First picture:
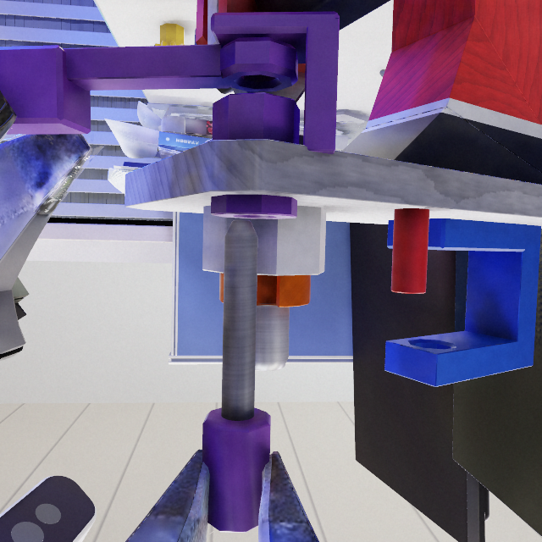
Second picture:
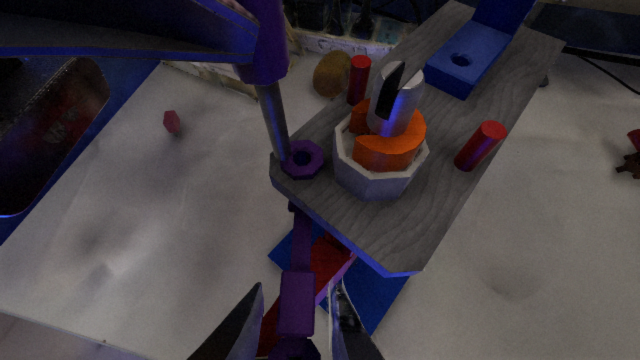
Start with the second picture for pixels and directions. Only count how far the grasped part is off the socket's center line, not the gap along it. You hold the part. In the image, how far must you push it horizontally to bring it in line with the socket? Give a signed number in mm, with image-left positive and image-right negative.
-7.3 mm
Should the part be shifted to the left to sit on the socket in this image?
No
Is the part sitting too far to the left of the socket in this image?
Yes
